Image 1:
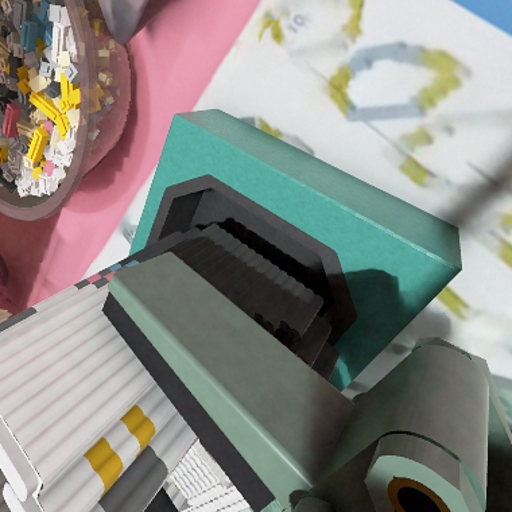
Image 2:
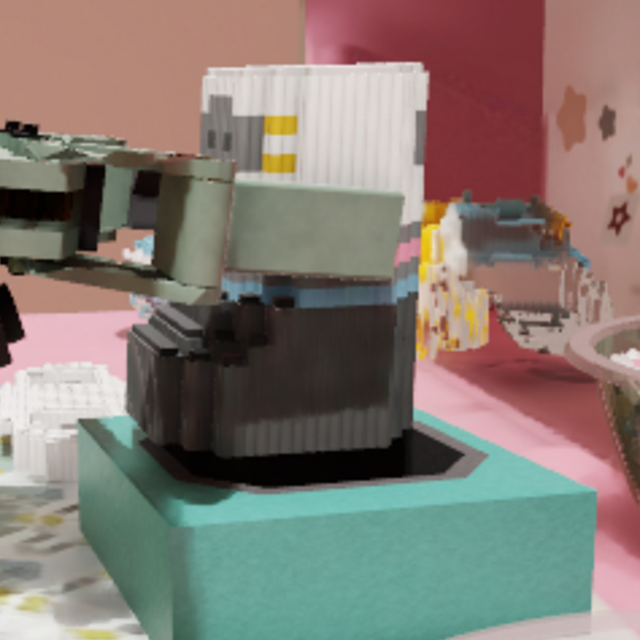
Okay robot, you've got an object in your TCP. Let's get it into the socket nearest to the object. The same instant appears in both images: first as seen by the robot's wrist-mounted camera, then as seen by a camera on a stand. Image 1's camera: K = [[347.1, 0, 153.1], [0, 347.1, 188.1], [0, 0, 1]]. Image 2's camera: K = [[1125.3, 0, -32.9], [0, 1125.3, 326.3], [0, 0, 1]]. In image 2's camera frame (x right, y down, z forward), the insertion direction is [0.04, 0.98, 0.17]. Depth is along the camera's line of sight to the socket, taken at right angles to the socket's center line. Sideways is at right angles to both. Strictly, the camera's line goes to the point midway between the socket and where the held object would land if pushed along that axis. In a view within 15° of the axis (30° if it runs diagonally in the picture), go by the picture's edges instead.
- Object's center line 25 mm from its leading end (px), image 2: (266, 337)
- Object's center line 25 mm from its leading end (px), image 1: (201, 343)
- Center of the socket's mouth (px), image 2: (305, 448)
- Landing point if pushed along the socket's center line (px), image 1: (238, 305)
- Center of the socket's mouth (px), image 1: (229, 277)
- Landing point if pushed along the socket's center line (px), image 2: (263, 442)

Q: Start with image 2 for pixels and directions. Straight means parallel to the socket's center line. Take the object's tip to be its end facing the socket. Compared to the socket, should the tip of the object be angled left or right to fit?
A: Right.

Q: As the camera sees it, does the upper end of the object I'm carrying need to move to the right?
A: No
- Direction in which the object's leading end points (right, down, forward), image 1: [0.62, -0.18, 0.77]
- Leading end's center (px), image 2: (263, 418)

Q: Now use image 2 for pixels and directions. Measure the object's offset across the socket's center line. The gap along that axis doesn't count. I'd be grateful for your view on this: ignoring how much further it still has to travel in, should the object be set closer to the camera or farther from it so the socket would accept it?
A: closer

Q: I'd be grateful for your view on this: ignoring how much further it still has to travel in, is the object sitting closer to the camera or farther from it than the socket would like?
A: farther
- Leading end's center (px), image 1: (231, 313)
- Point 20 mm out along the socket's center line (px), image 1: (206, 298)

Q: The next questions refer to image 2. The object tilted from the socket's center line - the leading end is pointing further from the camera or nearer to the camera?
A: Further

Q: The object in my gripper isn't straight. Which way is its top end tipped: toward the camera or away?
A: Toward the camera.
